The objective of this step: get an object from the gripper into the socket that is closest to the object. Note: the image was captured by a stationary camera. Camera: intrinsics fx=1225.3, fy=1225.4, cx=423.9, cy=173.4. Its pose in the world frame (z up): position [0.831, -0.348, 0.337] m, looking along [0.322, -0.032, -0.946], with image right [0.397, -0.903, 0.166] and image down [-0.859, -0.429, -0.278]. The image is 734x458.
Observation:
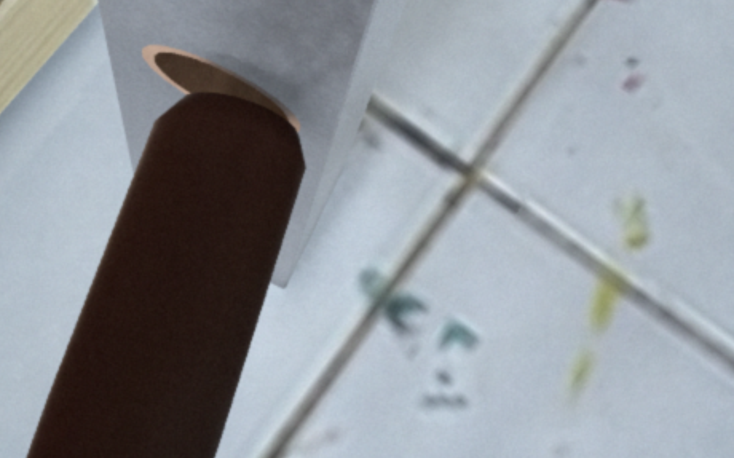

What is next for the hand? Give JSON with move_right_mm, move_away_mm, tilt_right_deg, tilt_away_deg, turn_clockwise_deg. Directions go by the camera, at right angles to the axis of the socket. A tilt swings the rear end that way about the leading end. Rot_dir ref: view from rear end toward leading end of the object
{"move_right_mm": -5.0, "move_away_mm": 13.2, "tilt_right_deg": -7, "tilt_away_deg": 11, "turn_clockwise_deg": 0}
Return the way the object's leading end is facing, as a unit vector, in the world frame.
[0.97, 0.15, -0.16]
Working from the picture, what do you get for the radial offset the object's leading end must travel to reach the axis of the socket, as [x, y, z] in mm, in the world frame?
[0.0, 6.8, -12.4]
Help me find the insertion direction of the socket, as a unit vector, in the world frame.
[1.00, 0.00, 0.00]
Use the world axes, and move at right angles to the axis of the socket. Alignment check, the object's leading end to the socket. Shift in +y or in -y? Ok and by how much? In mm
6.8 mm +y
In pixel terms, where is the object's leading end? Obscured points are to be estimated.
(239, 121)
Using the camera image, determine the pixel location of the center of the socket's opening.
(221, 90)
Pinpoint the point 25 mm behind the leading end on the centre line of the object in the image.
(191, 260)
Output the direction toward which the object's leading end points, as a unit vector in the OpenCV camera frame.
[0.22, -0.86, 0.46]
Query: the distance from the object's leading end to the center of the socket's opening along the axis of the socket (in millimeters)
7.5
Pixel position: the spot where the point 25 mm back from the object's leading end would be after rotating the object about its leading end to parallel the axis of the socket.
(167, 258)
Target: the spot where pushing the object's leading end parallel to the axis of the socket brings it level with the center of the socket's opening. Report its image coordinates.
(259, 82)
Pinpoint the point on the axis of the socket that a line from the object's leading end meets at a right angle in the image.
(201, 127)
